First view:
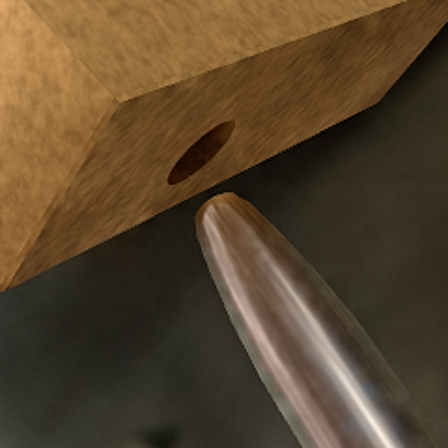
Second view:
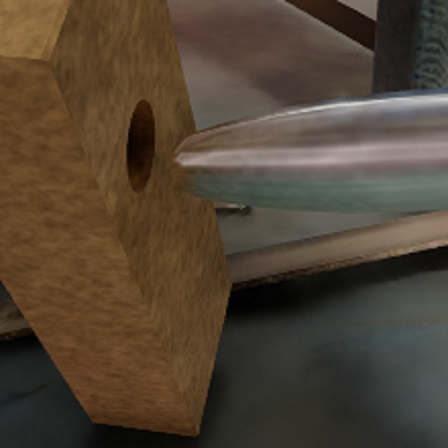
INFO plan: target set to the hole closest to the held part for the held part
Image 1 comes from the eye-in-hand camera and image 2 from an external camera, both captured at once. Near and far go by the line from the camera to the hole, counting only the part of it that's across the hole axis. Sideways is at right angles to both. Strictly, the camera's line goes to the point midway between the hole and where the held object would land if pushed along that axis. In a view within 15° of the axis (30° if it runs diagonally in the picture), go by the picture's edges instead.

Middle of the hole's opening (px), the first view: (201, 153)
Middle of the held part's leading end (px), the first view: (213, 204)
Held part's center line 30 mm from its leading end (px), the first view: (334, 390)
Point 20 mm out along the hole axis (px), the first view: (301, 257)
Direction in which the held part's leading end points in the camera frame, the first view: [-0.44, -0.75, 0.50]
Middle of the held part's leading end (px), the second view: (177, 166)
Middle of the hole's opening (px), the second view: (141, 146)
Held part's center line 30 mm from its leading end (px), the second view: (397, 154)
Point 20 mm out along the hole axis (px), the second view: (284, 160)
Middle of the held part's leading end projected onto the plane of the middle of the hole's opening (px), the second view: (133, 162)
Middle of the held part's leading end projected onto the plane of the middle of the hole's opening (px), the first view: (183, 172)
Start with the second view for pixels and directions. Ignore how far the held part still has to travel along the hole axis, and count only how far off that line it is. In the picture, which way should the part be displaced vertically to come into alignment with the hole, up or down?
Up
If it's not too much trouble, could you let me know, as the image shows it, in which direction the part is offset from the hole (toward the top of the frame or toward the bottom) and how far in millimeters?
Toward the bottom of the frame, 2.2 mm
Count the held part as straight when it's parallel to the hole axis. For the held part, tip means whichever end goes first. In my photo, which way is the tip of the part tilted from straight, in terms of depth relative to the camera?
Away from the camera
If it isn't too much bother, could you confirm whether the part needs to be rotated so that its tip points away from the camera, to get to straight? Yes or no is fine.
No
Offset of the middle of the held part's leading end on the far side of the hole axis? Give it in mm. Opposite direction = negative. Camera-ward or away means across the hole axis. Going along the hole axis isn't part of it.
-3.3
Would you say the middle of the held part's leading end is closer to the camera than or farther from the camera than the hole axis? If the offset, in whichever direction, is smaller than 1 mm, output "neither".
Closer
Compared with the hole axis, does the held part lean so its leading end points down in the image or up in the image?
Down
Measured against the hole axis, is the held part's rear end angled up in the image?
Yes
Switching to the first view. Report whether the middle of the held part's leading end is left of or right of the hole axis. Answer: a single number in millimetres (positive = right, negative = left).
-3.8
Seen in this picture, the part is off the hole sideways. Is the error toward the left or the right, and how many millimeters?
Toward the left, 3.8 mm
